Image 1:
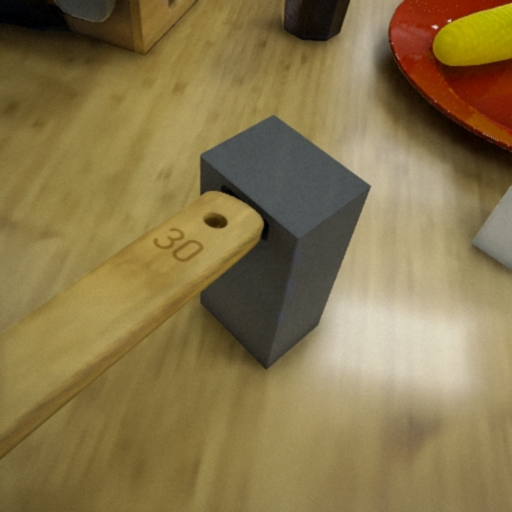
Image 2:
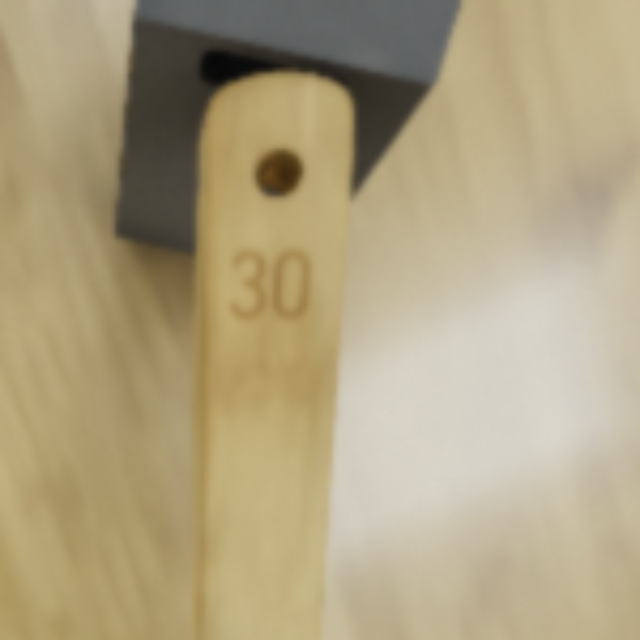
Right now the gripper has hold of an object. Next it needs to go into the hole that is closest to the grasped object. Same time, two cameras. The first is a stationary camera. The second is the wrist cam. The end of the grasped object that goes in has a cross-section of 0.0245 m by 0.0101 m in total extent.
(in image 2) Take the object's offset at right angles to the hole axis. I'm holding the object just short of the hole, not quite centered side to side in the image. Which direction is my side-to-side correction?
Leftward.

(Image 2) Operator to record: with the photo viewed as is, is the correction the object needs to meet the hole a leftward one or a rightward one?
Leftward

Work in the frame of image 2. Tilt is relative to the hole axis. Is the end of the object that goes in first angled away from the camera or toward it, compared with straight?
away

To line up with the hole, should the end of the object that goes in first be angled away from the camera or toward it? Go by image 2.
toward

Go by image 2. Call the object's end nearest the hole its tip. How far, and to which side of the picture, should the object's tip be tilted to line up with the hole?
13° to the right

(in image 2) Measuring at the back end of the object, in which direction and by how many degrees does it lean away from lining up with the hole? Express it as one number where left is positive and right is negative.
-13°

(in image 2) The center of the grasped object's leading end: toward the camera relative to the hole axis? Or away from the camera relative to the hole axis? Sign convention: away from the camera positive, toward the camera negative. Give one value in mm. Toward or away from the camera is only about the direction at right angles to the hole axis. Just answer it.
-3.7

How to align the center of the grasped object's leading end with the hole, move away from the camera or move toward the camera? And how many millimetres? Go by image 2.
away, 3.7 mm
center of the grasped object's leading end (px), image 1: [241, 210]
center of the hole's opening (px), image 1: [243, 212]
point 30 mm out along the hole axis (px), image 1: [177, 255]
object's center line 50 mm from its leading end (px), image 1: [145, 284]
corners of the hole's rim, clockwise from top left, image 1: [221, 182], [269, 223], [266, 243], [220, 202]
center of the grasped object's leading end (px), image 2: [276, 86]
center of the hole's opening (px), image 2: [271, 80]
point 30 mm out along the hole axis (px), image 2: [220, 274]
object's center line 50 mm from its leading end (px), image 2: [262, 391]
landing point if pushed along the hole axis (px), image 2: [281, 70]
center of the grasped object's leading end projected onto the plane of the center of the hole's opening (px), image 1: [246, 206]
